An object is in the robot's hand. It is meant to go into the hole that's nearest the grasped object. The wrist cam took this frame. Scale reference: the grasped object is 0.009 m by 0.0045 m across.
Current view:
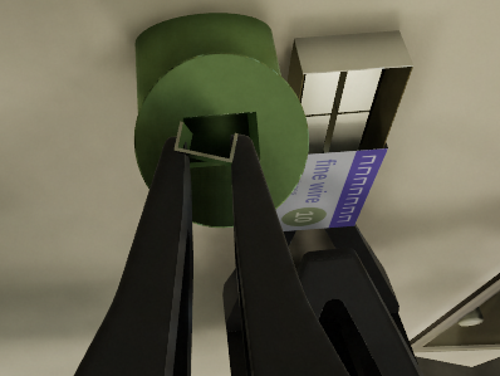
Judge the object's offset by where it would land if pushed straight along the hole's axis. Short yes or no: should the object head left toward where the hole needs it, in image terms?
No
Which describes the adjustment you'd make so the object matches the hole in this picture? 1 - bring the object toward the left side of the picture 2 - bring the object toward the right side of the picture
2
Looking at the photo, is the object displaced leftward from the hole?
Yes
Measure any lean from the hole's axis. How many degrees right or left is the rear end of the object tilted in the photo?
5° left.
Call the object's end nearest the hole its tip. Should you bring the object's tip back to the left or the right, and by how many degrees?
The left, 5°
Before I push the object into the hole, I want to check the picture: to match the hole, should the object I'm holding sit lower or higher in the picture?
higher
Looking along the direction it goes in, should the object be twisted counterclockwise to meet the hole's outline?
Yes.
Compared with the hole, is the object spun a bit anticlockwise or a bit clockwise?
clockwise
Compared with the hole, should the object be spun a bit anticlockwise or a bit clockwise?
anticlockwise
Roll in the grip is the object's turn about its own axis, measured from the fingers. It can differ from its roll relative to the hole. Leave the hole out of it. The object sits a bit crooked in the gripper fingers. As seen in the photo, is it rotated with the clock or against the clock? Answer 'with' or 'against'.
with
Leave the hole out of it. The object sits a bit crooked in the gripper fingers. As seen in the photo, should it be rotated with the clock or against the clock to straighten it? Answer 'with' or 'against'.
against
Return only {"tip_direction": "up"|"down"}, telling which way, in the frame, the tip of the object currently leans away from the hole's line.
{"tip_direction": "down"}
